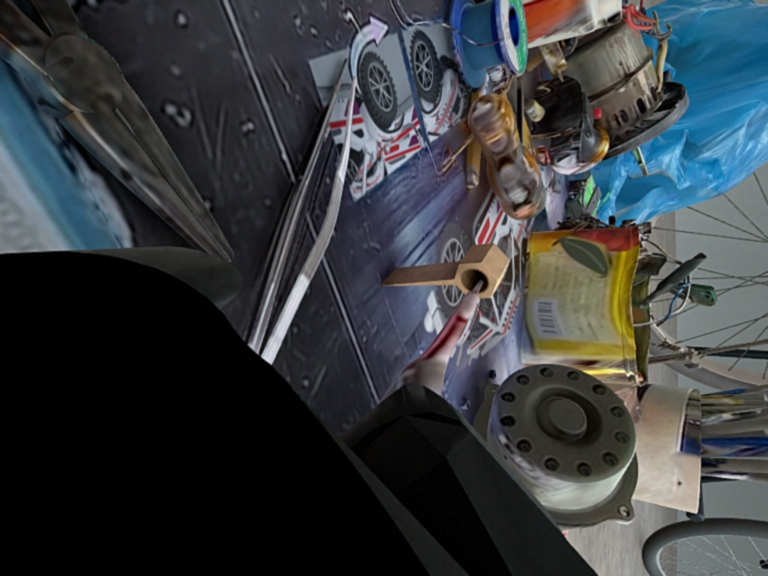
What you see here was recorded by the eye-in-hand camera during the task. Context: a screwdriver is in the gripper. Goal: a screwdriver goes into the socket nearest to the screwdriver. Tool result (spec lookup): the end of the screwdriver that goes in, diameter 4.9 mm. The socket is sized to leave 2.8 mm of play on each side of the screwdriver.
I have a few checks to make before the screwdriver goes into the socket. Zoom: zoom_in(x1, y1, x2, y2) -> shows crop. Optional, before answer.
zoom_in(420, 240, 520, 340)
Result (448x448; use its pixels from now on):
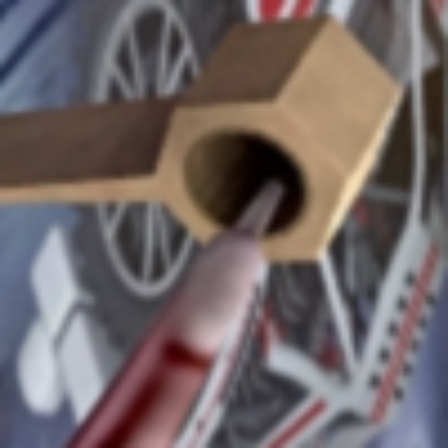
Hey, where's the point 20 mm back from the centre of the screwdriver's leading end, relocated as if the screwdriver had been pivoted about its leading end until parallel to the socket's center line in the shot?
(196, 312)
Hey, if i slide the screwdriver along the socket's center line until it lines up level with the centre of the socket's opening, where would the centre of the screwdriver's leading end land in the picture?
(277, 182)
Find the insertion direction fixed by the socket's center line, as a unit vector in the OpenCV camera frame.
[0.46, -0.52, 0.72]
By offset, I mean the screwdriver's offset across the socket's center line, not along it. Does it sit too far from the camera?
No.
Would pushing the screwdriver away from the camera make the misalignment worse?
No
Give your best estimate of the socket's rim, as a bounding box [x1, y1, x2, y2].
[189, 132, 304, 235]
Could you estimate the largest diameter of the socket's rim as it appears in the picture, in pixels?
120
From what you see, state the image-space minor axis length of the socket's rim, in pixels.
95
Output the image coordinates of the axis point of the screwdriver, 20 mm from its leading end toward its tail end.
(200, 313)
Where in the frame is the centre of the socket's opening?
(246, 184)
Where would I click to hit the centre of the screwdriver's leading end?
(275, 185)
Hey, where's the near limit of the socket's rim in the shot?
(272, 142)
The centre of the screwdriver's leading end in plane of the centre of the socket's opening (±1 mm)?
Yes
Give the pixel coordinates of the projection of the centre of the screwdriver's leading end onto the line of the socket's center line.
(244, 188)
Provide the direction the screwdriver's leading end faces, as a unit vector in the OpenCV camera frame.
[0.45, -0.52, 0.73]
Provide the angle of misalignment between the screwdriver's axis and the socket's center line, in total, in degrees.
1
